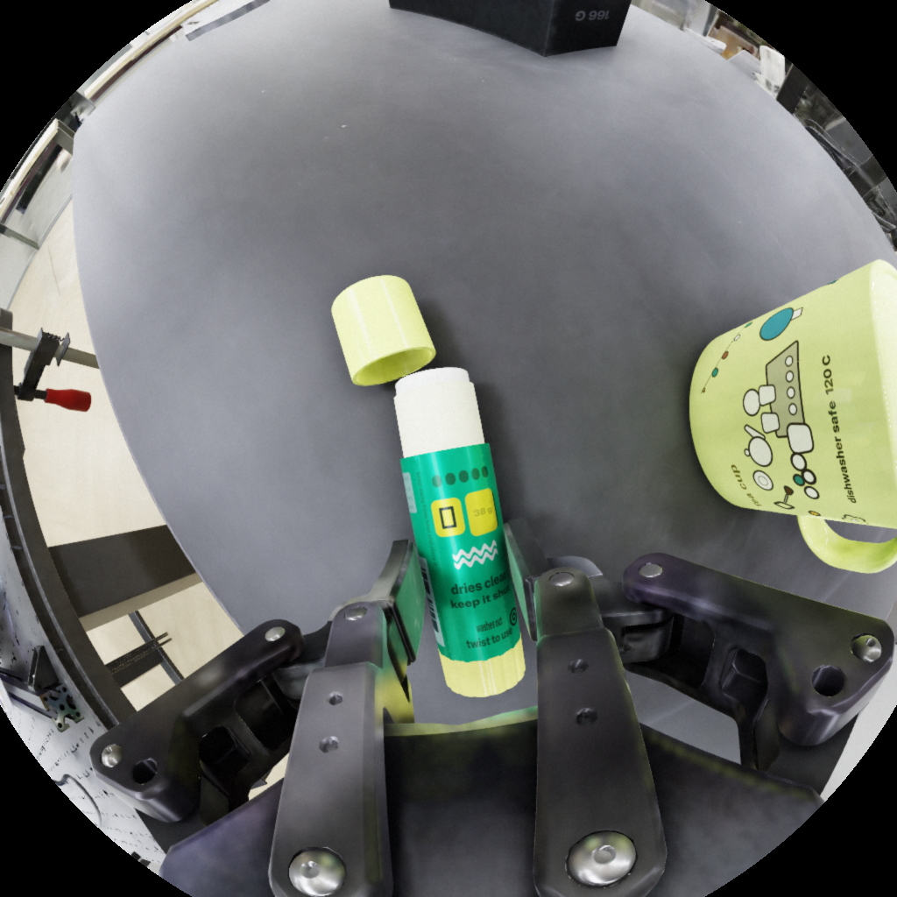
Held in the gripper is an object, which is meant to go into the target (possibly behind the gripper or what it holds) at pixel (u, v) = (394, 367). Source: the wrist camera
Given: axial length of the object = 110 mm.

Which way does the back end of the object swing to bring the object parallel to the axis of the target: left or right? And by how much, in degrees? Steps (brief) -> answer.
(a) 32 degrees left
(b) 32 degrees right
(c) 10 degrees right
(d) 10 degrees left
Leading end at (431, 378)
50 mm back along its center line: (457, 525)
If it were straight, that would be at (483, 518)
The difference has a component of 26.2 px left
At about 3.01 px/mm, that's 26.2 / 3.01 = 8.7 mm
Its back end leans asin(8.7 / 50) = 10° that way, so its leading end points right
Final answer: c

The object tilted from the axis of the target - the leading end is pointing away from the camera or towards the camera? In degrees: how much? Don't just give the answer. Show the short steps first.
If it were straight, the object would be seen about 76° from end-on
It's seen about 76° from end-on
Its back end leans 76 - 76 = 0°
Final answer: 0 degrees

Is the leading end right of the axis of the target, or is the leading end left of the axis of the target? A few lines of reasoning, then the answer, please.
Leading end at (431, 378), target at (394, 367)
Gap along the axis ≈ 8.6 mm
Pushed straight in, it lands at (422, 355)
Its miss has a component of 30.8 px right
Scale that way ≈ 2.91 px/mm
Offset = 30.8 / 2.91 = 10.6 mm
Final answer: Right

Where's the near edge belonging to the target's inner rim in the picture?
(388, 355)

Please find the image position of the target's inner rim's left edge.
(357, 382)

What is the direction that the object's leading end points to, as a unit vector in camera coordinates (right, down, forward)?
[-0.18, -0.98, 0.04]

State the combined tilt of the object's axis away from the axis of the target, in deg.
10
